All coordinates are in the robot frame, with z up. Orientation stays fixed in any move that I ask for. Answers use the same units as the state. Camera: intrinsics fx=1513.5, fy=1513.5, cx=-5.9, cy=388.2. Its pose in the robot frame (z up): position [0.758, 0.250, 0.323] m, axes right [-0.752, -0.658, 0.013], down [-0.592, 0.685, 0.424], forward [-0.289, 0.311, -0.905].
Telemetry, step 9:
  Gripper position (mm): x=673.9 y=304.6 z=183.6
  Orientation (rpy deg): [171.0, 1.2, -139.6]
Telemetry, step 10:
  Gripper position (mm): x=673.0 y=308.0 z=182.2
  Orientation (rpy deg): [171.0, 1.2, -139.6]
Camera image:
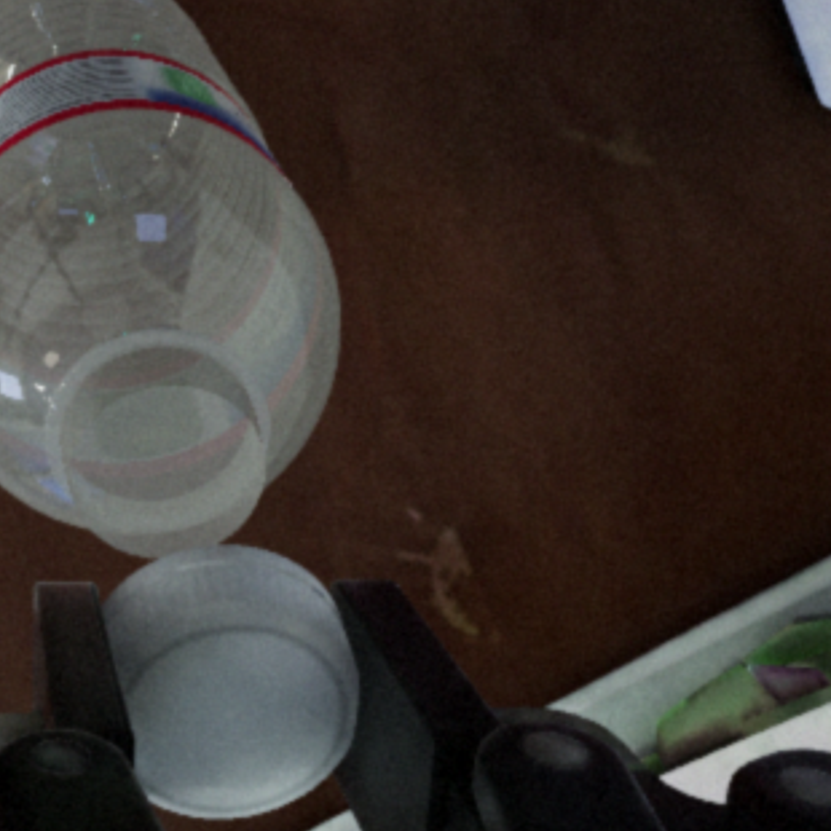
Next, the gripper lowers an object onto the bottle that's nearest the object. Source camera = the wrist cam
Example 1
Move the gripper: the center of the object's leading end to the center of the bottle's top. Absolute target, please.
x=679.8 y=303.7 z=154.9
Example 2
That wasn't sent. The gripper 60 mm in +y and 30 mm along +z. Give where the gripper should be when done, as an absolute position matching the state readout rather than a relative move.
x=673.0 y=368.0 z=212.2
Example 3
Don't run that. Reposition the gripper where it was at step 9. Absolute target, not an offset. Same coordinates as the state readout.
x=673.9 y=304.6 z=183.6
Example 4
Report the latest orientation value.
[171.0, 1.2, -139.6]
